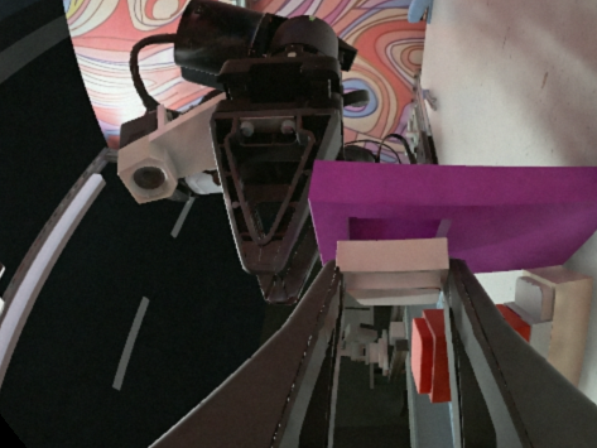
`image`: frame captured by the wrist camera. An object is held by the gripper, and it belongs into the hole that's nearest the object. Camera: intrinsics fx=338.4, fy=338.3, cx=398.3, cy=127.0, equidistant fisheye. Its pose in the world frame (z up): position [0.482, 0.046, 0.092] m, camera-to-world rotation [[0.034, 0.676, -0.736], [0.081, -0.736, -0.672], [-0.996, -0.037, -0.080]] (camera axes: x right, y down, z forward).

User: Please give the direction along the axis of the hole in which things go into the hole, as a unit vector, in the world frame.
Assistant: [-1.00, 0.00, 0.00]

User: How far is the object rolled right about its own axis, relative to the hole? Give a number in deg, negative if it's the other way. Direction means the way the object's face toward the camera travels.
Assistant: -10

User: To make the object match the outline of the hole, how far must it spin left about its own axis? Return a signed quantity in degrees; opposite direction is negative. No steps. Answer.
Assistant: -10

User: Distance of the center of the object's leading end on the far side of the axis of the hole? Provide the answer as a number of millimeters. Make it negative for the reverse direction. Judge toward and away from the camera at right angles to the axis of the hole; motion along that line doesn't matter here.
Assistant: -3

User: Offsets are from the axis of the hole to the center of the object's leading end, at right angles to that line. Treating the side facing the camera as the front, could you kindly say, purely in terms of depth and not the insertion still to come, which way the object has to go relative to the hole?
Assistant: Toward the back

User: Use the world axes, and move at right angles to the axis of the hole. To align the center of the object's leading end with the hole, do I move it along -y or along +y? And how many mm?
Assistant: -y, 3 mm

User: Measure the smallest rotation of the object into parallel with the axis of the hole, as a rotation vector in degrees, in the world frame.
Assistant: [0, 1, 8]

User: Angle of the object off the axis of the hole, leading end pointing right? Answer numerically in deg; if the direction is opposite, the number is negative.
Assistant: 1

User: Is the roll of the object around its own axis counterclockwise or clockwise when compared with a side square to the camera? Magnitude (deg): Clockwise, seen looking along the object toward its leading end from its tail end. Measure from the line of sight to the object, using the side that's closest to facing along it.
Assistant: Counterclockwise, 4 deg

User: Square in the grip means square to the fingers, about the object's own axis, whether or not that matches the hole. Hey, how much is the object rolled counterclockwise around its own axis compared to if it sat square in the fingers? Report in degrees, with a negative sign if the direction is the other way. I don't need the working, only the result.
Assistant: 6

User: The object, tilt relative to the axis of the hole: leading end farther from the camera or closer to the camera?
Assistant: Closer
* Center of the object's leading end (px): (395, 256)
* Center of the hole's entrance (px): (395, 243)
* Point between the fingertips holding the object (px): (396, 271)
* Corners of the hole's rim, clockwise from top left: (345, 217), (452, 219), (434, 263), (348, 262)
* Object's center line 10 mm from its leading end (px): (396, 285)
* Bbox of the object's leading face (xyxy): [337, 237, 446, 269]
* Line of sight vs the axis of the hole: 62 deg
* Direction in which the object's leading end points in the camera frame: [-0.01, -0.77, 0.64]
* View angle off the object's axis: 72 deg
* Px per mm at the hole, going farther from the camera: 1.3
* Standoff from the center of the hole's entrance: 6 mm
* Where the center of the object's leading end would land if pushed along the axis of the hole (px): (395, 240)
